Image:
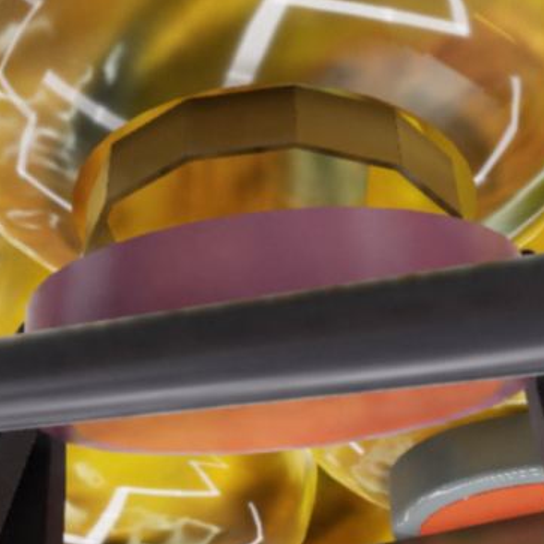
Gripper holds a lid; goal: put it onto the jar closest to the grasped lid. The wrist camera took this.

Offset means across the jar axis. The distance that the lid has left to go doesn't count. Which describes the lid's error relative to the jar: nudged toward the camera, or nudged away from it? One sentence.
It's nudged toward the camera.
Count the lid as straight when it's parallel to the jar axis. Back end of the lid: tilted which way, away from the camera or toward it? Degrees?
Away from the camera, 14°
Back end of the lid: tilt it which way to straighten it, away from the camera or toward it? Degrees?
Toward the camera, 14°
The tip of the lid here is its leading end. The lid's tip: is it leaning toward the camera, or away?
toward
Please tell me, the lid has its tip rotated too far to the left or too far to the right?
Too far to the left.
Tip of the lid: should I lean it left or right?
Right.
